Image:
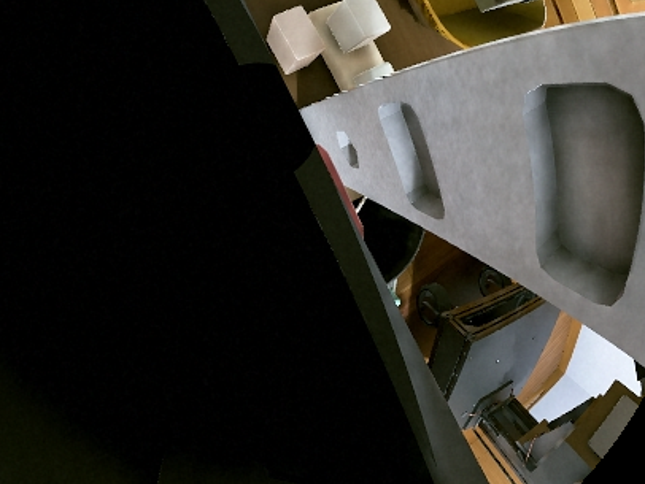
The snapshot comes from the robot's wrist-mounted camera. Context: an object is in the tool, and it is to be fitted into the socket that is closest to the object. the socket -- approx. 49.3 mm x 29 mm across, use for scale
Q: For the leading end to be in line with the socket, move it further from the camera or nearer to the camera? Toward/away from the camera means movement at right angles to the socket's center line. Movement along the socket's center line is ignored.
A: Nearer
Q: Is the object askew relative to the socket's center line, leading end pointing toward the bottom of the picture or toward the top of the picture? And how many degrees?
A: 2° up
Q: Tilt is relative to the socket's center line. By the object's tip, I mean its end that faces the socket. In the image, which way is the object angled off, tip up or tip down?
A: Tip up
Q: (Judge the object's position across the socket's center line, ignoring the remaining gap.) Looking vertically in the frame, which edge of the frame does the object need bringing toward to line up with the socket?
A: The bottom edge
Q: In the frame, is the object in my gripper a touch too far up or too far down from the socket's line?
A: up
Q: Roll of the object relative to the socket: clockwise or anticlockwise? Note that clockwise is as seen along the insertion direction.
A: Anticlockwise
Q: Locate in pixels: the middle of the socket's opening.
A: [411, 161]
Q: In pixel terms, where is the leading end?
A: [341, 188]
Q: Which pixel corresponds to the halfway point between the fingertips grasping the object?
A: [259, 225]
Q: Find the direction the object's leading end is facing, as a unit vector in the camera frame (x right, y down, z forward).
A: [0.88, -0.47, 0.01]
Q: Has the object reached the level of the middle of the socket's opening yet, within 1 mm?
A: No
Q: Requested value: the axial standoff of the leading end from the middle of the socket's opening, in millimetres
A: 29
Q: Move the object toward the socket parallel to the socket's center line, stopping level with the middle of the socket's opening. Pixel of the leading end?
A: [398, 159]
